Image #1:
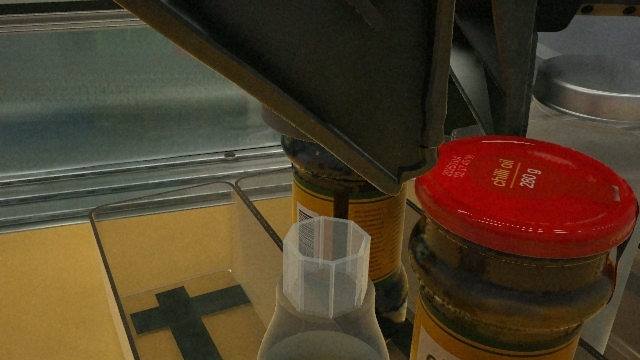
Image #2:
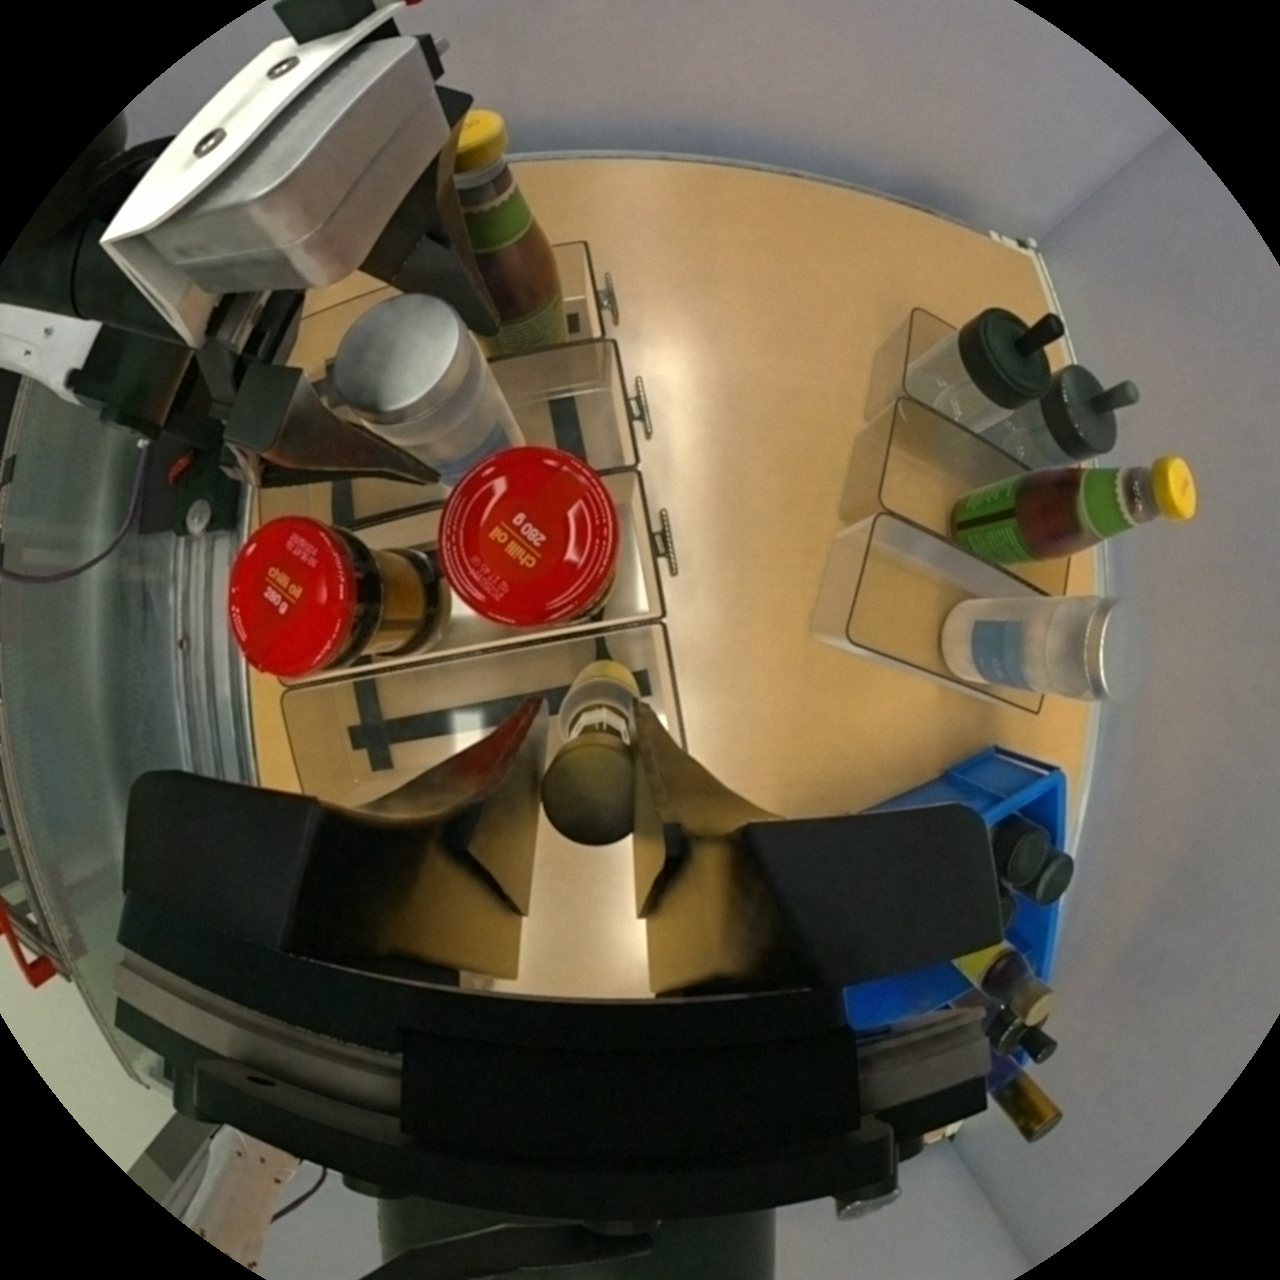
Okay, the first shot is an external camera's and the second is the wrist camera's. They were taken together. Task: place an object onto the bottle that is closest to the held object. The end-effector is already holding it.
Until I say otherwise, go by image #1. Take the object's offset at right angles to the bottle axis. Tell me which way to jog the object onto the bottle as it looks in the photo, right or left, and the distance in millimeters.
Right, 2 millimeters
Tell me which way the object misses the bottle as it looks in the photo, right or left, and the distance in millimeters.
Left, 2 millimeters
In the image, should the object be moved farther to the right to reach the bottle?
Yes
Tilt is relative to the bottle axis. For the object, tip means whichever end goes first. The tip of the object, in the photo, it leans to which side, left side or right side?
left
